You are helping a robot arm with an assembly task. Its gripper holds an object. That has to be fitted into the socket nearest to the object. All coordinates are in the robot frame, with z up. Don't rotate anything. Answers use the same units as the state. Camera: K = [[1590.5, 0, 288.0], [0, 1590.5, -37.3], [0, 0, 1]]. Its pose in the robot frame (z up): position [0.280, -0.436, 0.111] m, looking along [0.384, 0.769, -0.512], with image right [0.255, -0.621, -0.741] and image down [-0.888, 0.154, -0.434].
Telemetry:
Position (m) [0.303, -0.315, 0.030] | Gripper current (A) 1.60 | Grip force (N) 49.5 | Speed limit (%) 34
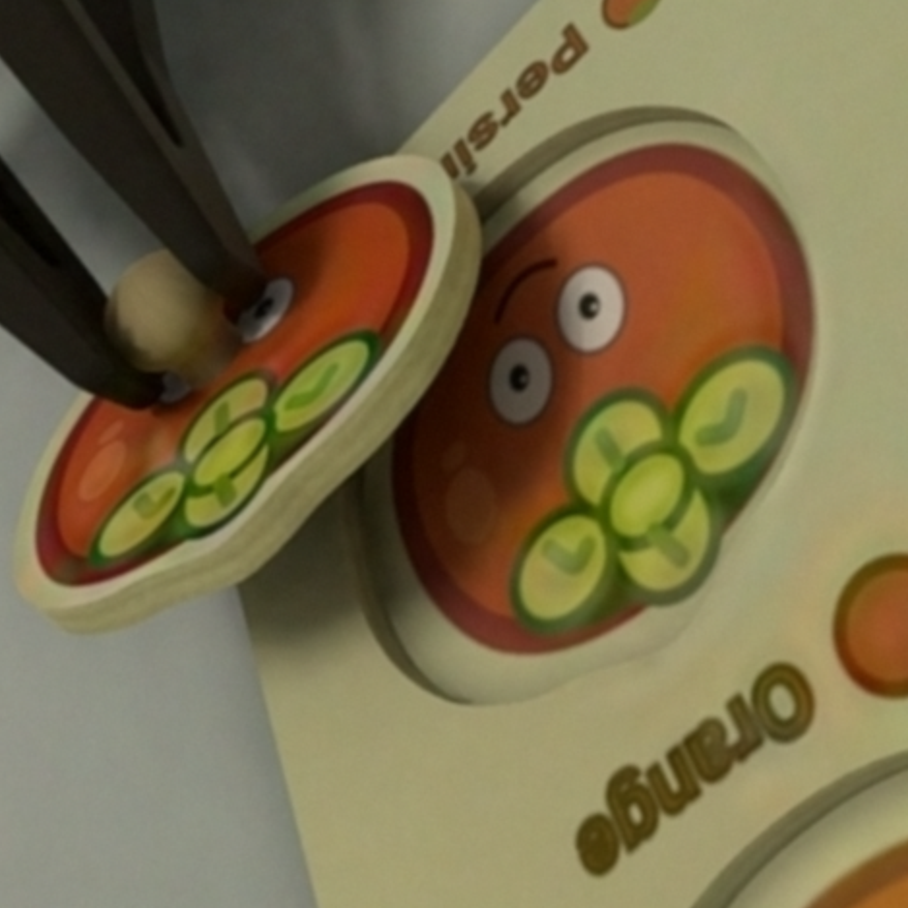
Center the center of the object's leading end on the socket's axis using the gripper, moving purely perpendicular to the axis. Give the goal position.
[0.309, -0.338, 0.030]
